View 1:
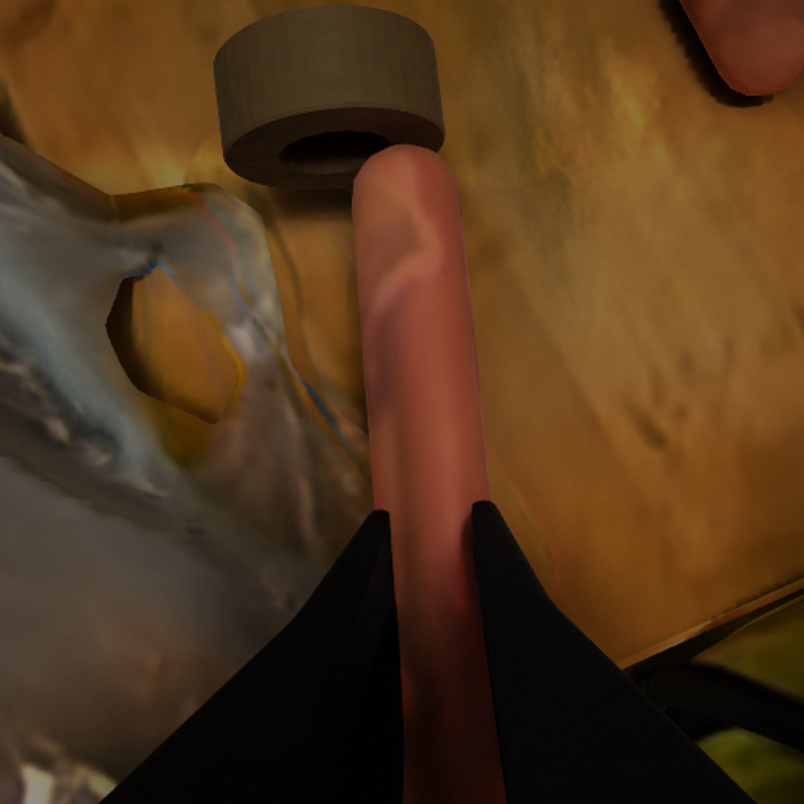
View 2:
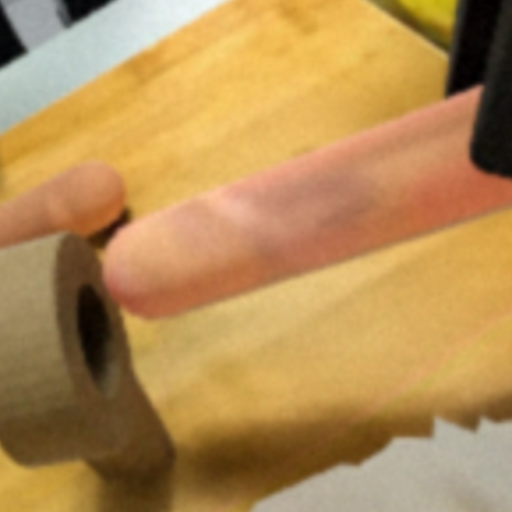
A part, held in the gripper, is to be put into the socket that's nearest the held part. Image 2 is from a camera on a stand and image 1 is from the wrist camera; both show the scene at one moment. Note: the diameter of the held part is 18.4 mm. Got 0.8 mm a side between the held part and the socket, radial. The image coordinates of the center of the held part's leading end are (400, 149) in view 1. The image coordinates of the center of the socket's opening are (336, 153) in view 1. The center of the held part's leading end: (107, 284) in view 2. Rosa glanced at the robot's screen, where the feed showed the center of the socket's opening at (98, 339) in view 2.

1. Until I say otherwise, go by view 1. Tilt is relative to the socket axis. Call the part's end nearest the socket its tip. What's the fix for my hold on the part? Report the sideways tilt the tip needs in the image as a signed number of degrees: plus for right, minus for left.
-2°
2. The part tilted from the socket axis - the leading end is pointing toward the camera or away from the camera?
away
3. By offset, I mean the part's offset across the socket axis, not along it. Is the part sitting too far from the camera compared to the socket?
No
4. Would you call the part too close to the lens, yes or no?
Yes
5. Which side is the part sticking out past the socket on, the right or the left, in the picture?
right
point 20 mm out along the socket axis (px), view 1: (349, 264)
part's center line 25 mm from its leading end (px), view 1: (413, 287)
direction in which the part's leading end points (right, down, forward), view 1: [-0.08, -0.98, 0.17]
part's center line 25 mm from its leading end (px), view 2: (237, 238)
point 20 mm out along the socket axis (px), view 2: (210, 314)
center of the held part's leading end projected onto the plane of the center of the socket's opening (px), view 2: (98, 287)
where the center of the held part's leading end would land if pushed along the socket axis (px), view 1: (399, 139)
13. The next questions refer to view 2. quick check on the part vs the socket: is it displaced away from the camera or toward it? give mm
away from the camera, 7 mm
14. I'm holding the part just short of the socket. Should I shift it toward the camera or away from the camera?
I should shift it toward the camera.
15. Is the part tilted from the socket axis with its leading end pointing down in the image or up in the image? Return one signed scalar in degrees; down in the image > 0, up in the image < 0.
+5
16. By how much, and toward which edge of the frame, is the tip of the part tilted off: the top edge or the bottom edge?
5° toward the bottom edge
